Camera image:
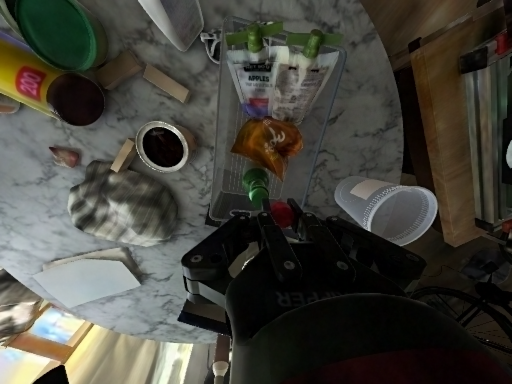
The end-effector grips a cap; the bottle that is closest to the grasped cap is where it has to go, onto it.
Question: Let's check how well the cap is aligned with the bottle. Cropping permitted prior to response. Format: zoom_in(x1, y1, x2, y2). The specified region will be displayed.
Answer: zoom_in(210, 160, 310, 260)
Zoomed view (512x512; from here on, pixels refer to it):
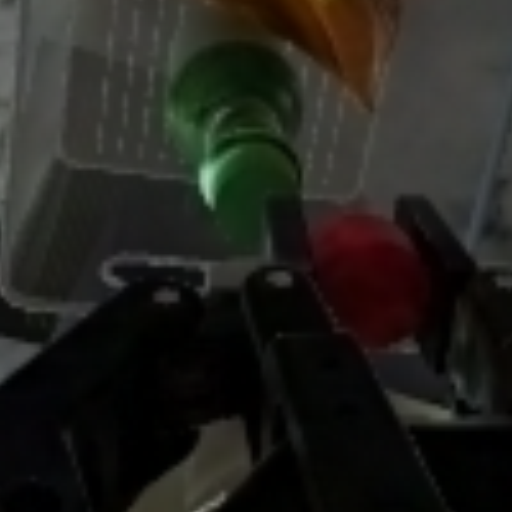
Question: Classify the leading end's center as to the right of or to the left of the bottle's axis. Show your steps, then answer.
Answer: Leading end at [354, 267], bottle at [258, 208]
Gap along the axis ≈ 27.3 mm
Pushed straight on, it lands at [330, 214]
Its miss has a component of 65.8 px to the right
Scale that way ≈ 4.28 px/mm
Offset = 65.8 / 4.28 = 15.4 mm
Answer: Right
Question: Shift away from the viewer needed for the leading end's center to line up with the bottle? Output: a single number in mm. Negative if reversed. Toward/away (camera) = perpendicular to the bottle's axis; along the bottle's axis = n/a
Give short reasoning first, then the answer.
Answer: Leading end at [354, 267], bottle at [258, 208]
Gap along the axis ≈ 27.3 mm
Pushed straight on, it lands at [330, 214]
Its miss has a component of 28.5 px away from the viewer
Scale that way ≈ 3.91 px/mm
Offset = 28.5 / 3.91 = 7.3 mm
Answer: -7.3
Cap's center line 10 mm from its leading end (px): [365, 291]
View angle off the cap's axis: 29°
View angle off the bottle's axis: 23°
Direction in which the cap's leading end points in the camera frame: [-0.06, -0.33, 0.94]
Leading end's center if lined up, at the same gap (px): [271, 261]
